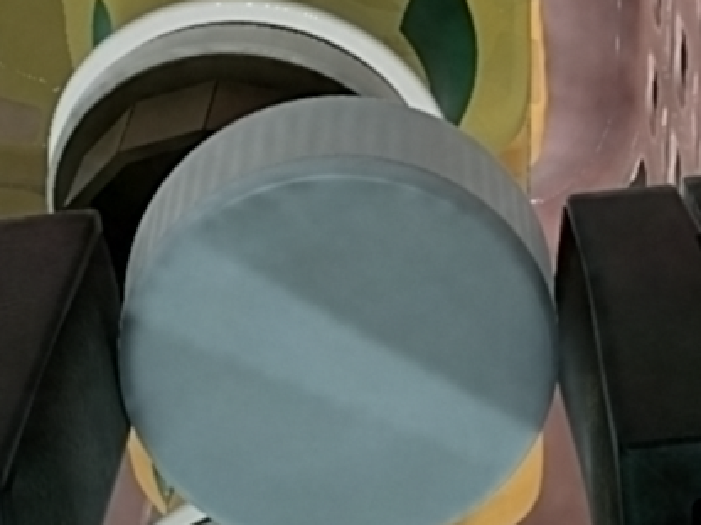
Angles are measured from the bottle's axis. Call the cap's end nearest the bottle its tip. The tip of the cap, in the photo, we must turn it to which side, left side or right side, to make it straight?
right
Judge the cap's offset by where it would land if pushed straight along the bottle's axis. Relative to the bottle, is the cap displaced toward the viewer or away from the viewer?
Toward the viewer
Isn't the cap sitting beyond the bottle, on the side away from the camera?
No
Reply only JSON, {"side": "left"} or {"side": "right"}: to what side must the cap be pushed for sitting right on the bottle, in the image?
{"side": "left"}
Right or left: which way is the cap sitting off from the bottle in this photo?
right
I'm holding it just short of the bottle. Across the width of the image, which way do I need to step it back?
To the left.
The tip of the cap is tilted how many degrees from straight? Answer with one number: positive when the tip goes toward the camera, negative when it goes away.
-11°
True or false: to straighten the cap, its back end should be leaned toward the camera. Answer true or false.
false
